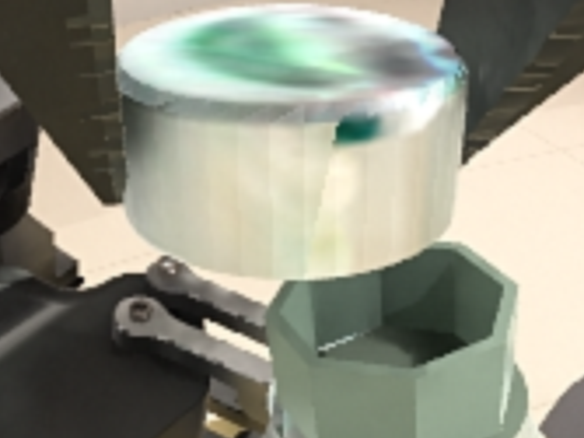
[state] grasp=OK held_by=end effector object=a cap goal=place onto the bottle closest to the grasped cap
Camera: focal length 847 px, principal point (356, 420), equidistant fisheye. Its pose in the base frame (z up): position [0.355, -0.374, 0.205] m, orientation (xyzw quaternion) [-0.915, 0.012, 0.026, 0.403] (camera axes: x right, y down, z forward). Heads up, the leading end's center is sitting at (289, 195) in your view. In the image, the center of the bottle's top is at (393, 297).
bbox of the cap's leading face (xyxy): [124, 132, 454, 286]
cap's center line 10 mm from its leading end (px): (289, 94)
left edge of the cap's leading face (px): (124, 198)
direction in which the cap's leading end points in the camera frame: [-0.04, 0.74, 0.67]
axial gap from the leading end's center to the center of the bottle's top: 11.2 mm
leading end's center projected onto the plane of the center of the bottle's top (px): (300, 296)

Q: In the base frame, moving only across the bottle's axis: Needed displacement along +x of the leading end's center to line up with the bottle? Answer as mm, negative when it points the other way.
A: 9.1

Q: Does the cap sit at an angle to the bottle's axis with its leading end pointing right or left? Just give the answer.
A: left

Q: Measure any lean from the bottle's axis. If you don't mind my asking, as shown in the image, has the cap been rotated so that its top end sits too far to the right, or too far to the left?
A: Its top end sits 6° too far to the right.

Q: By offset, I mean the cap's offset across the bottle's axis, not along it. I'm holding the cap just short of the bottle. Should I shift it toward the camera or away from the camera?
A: I should shift it toward the camera.

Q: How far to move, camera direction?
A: 1.4 mm toward the camera.

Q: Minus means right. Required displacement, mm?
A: -9.0 mm

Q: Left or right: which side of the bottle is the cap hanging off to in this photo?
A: left

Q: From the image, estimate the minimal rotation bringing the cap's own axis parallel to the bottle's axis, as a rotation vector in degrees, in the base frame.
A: [0, -6, 0]

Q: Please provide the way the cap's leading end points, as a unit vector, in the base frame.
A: [-0.10, 0.00, -0.99]
